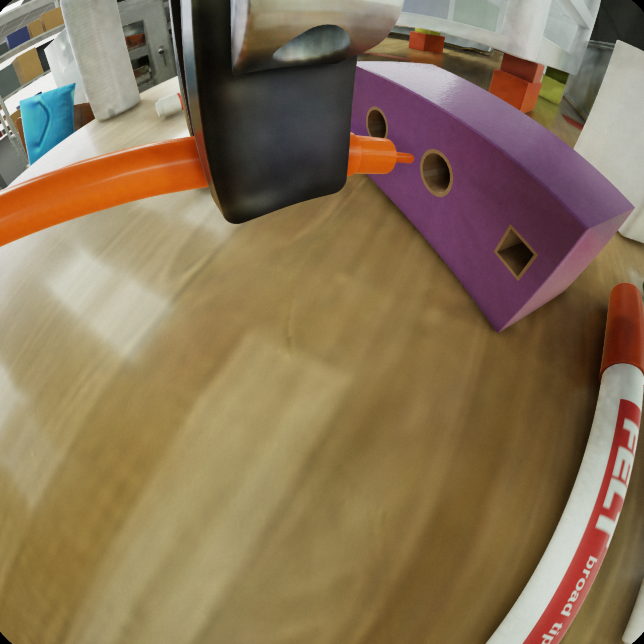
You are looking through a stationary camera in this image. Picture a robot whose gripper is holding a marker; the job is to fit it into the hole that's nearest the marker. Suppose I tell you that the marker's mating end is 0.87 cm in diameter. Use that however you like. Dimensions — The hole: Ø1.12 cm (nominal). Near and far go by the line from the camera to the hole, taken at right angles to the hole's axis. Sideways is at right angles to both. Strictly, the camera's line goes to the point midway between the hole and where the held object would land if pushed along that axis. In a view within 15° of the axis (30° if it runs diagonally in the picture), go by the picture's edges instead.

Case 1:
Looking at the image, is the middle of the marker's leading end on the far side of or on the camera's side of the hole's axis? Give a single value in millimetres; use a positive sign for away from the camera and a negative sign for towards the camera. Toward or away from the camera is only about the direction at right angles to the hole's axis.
-2
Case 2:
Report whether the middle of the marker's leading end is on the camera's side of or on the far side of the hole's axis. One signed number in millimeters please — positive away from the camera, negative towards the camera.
-2
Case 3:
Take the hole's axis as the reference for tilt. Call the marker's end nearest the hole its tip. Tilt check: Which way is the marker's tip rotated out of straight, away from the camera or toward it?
The tip is rotated 11° away from the camera.
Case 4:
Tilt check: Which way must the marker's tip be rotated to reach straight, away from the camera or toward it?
The tip must be rotated 11° toward the camera.
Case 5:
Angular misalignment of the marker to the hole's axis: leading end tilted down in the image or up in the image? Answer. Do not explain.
down
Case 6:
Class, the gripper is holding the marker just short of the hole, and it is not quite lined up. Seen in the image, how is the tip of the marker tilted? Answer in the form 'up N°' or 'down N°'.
down 9°
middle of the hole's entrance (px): (435, 173)
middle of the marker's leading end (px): (412, 158)
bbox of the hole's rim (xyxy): [422, 153, 449, 192]
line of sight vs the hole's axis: 50°
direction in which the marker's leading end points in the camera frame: [0.86, -0.27, 0.43]
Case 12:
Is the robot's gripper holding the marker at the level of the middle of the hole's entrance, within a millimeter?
no
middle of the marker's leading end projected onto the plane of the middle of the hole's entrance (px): (437, 155)
